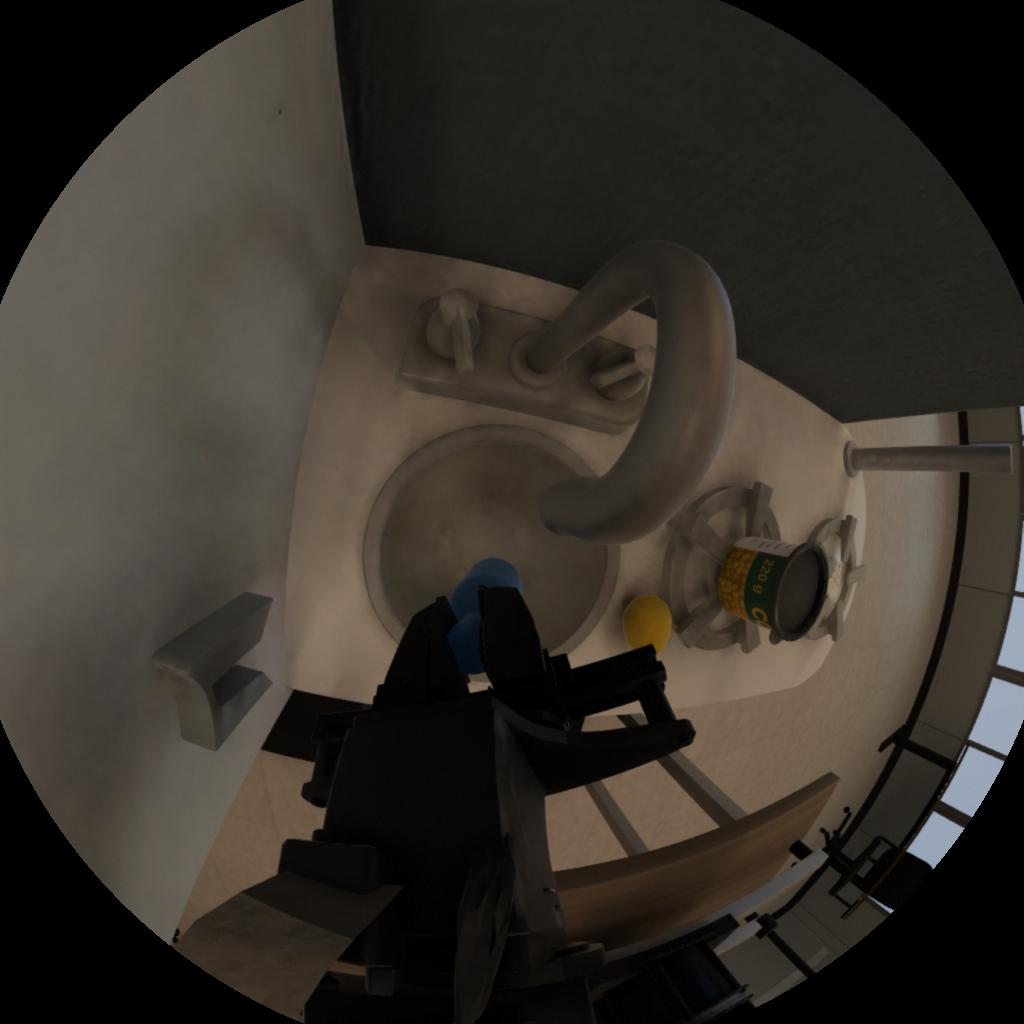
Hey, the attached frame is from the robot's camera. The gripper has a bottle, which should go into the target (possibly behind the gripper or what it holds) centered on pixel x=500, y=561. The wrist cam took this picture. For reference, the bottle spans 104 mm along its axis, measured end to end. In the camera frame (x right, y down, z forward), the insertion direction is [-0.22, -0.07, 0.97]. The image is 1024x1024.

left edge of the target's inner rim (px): (379, 564)
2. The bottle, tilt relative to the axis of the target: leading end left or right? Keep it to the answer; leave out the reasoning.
right
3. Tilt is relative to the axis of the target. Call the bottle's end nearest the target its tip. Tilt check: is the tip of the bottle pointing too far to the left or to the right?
right
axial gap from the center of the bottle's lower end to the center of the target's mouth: 7.1 mm
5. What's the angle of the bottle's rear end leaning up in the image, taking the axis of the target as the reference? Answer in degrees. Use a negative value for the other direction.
+3.8
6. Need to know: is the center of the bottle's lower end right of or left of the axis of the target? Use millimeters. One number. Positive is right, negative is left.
-5.2
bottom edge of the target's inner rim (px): (501, 668)
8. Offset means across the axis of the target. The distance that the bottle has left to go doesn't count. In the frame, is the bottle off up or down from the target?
down
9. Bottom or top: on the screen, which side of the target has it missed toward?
bottom
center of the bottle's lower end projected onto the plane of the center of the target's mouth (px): (491, 582)
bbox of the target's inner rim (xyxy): [380, 441, 607, 668]
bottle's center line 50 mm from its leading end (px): (486, 607)
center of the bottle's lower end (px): (493, 585)
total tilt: 14.3°
